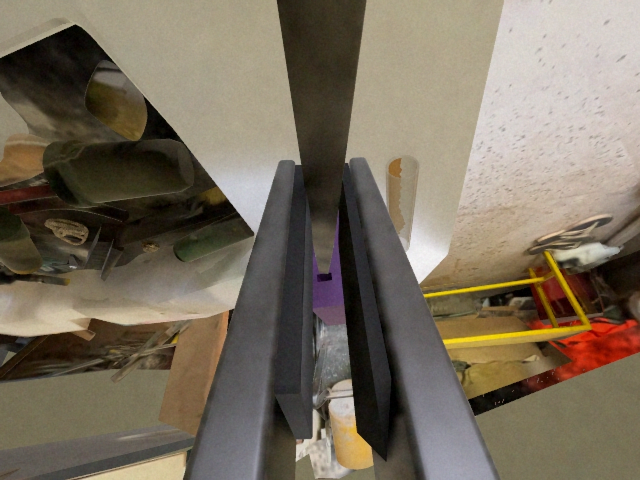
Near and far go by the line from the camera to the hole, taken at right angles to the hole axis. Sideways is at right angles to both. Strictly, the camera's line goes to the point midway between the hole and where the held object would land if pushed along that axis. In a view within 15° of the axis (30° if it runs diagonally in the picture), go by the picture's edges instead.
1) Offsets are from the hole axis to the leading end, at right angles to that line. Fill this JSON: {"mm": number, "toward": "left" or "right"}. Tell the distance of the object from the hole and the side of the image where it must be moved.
{"mm": 1.7, "toward": "left"}

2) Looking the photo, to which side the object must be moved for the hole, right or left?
Left

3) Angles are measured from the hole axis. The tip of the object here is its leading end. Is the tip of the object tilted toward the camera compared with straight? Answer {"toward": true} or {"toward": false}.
{"toward": false}

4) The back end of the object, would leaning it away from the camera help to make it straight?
Yes

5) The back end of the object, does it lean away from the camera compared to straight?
No

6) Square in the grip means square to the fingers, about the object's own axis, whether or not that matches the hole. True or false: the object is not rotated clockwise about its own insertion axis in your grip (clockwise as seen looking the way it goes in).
False

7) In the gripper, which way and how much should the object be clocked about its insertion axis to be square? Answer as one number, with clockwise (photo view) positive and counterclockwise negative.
-10.5°

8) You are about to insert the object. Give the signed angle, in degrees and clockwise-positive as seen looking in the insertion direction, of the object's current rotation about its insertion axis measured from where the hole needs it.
+13.8°

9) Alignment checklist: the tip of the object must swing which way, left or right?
right

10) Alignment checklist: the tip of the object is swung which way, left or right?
left

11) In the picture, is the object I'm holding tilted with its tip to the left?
Yes

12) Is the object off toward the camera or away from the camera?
toward the camera

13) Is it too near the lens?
Yes
